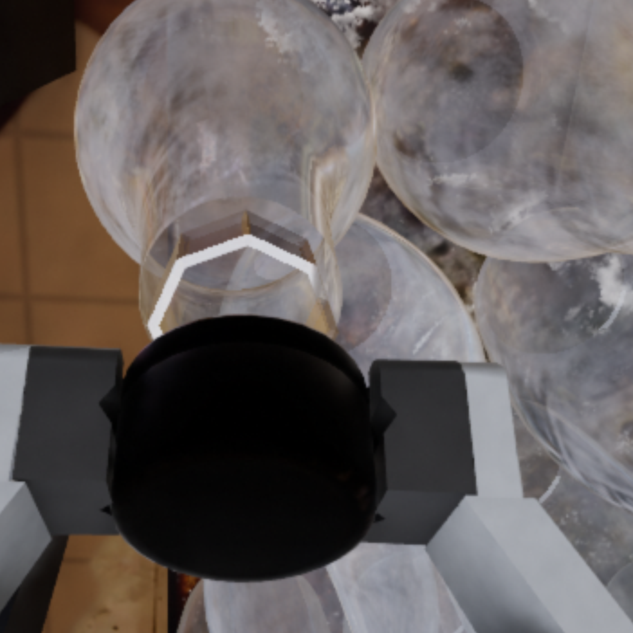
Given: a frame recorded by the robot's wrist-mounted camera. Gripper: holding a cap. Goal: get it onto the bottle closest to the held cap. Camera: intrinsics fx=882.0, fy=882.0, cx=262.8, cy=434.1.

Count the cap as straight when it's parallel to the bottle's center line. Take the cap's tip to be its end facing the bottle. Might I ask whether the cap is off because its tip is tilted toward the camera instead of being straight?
Yes
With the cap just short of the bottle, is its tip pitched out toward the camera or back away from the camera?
Out toward the camera
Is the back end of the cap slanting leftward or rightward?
It slants leftward.
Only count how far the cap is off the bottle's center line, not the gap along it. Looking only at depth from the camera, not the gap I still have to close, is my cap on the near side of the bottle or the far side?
It's on the far side.
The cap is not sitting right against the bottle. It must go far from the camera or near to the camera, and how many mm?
Near to the camera, by 6.0 mm.
